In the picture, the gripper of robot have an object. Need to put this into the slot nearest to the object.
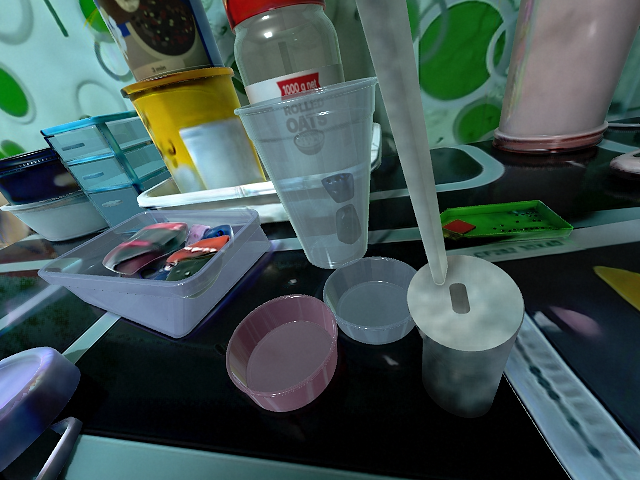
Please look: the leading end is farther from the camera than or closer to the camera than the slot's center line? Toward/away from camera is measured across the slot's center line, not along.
farther
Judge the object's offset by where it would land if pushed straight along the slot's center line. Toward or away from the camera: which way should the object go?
Toward the camera
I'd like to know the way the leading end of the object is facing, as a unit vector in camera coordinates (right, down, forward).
[0.45, 0.52, 0.73]
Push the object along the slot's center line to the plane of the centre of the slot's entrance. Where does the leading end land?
(441, 274)
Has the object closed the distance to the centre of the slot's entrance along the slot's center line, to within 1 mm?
yes
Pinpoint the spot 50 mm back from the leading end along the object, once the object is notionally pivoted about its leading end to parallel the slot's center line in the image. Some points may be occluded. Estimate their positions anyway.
(413, 139)
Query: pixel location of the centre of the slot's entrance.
(459, 297)
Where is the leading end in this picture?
(440, 273)
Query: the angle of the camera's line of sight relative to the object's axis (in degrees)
25 degrees
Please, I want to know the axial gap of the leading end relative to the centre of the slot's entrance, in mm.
0 mm
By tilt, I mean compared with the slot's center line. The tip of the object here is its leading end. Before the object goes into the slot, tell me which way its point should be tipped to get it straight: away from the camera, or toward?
Toward
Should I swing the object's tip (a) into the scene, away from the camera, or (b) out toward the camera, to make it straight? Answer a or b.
b
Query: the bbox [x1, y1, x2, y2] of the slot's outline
[449, 283, 470, 313]
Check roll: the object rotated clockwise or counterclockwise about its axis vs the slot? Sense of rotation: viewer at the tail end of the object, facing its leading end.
clockwise
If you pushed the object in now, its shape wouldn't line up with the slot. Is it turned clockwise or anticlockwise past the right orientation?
It's turned clockwise past it.
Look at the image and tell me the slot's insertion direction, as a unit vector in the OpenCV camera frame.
[0.44, 0.56, 0.70]
